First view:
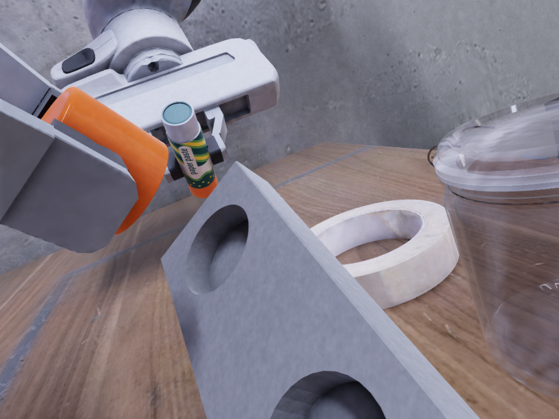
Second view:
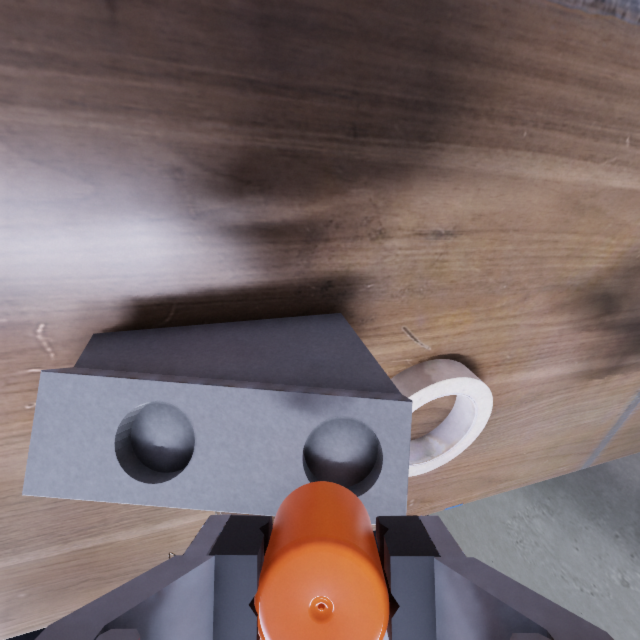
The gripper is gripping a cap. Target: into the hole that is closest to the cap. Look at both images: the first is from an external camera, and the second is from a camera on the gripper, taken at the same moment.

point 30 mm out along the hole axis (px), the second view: (350, 495)
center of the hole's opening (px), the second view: (342, 457)
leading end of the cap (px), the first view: (136, 187)
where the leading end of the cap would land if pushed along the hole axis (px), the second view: (321, 477)
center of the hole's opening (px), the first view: (215, 247)
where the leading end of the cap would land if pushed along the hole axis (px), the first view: (237, 241)
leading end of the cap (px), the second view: (322, 531)
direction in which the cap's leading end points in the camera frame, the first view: [0.67, 0.45, 0.60]
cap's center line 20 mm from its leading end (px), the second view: (321, 592)
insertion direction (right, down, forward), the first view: [0.68, 0.44, 0.58]
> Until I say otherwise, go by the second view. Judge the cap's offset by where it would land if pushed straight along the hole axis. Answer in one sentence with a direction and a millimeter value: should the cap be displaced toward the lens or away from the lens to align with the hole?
It should be displaced 6.3 mm toward the lens.
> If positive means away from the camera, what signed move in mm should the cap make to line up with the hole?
-6.3 mm
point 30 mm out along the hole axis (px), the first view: (131, 205)
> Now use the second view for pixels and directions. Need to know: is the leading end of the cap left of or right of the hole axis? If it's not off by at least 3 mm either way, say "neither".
left
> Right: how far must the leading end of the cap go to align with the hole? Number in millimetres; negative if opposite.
8.9
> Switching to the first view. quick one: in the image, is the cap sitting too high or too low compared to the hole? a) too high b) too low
a
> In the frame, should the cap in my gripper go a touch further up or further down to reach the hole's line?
down
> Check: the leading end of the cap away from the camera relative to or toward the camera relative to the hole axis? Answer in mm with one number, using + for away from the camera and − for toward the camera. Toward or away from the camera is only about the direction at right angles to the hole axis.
-9.7
